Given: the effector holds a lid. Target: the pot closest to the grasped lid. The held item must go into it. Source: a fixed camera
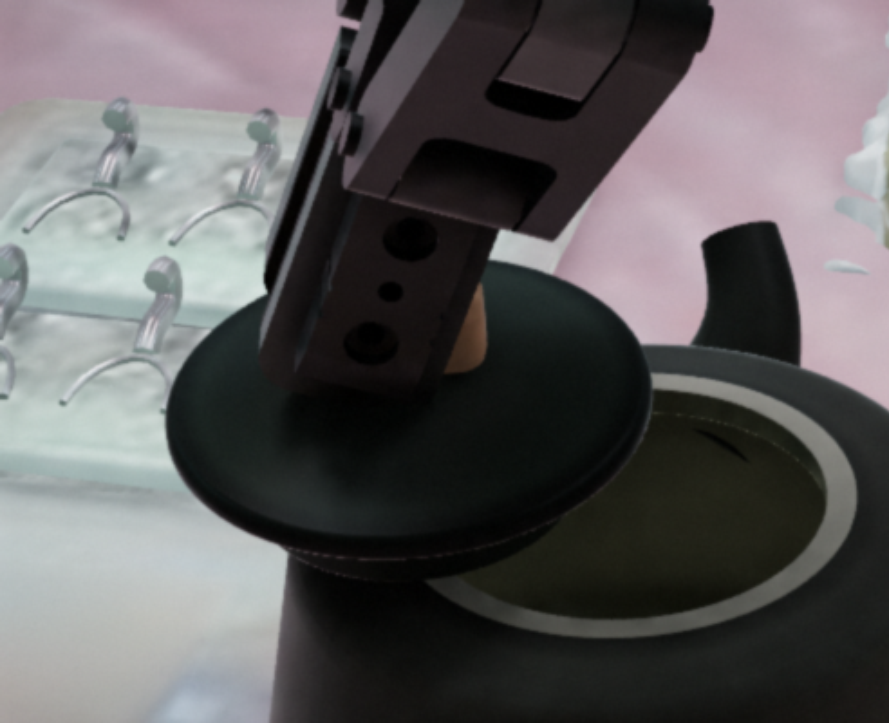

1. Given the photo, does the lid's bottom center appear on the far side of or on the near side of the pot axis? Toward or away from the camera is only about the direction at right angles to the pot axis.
far side
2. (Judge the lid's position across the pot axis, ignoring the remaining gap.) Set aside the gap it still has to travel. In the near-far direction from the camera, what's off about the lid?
It's too far from the camera.
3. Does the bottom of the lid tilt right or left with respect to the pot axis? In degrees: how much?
right, 1 degree
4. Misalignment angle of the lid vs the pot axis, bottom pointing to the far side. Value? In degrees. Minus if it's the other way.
+3
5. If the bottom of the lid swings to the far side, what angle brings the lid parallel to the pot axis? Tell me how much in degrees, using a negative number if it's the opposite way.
-3
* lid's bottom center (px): [416, 477]
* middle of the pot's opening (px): [624, 498]
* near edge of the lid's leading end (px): [421, 582]
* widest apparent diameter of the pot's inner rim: 407 px
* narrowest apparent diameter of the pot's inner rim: 229 px
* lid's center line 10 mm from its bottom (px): [409, 413]
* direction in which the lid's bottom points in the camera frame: [0.06, 0.81, 0.58]
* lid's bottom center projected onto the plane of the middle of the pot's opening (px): [418, 497]
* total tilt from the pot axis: 3 degrees
